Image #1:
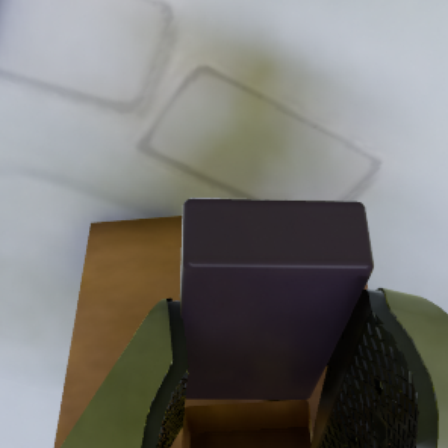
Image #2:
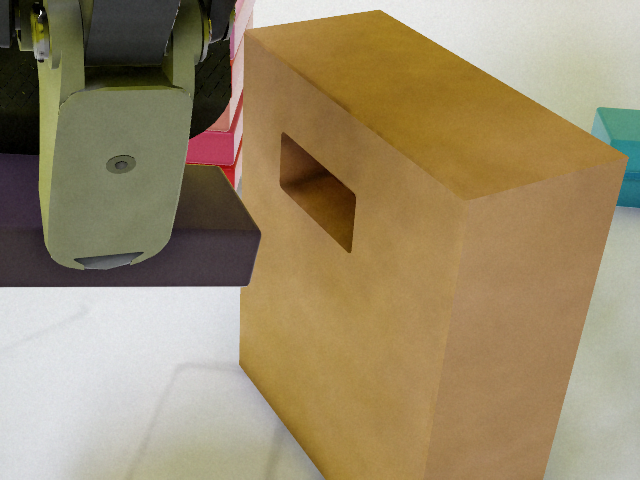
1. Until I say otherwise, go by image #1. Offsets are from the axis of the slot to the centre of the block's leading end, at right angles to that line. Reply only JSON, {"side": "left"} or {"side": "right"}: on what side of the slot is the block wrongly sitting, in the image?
{"side": "right"}

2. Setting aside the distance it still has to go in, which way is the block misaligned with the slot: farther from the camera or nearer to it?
Farther

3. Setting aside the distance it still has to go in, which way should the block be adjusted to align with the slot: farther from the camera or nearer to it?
Nearer

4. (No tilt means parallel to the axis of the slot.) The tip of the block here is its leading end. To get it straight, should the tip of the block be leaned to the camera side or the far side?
Lean it 12.5° to the camera side.

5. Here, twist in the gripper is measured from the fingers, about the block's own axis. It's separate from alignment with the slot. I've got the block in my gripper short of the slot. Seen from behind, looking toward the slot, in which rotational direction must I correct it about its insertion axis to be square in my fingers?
Clockwise

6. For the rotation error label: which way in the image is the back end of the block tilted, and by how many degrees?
Right, 7.9°
